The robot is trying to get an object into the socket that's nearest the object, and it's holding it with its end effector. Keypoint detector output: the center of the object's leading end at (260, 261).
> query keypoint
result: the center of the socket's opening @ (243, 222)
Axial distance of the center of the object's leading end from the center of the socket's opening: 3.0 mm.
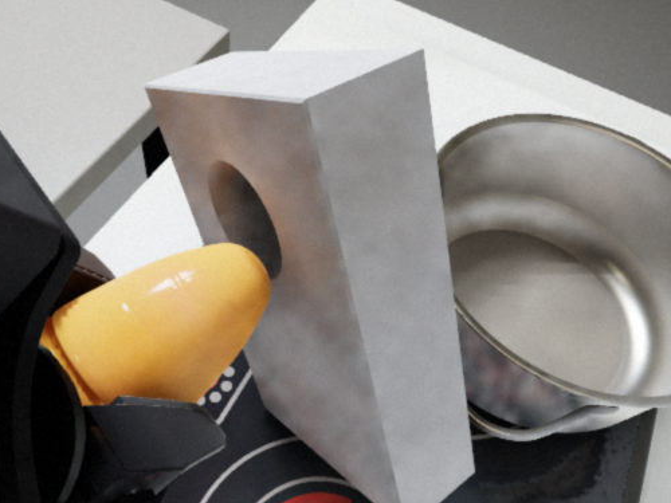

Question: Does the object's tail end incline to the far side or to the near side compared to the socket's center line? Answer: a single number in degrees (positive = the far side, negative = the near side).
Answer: 17
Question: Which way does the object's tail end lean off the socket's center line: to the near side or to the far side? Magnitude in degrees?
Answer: Far side, 17°
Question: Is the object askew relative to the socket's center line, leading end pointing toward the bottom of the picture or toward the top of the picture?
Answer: Up
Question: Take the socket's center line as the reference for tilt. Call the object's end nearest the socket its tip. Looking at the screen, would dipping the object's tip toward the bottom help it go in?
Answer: Yes
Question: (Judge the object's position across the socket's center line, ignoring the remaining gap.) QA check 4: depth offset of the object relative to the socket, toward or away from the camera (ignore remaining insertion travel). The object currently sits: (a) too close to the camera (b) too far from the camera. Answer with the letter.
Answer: a
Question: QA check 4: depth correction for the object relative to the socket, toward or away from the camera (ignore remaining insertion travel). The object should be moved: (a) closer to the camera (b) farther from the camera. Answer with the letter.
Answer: b
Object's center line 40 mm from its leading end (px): (119, 367)
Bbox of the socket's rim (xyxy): [208, 160, 281, 279]
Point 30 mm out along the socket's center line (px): (130, 279)
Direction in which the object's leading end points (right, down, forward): [0.79, -0.61, 0.09]
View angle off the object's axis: 86°
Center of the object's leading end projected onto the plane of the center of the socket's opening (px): (271, 255)
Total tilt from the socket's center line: 19°
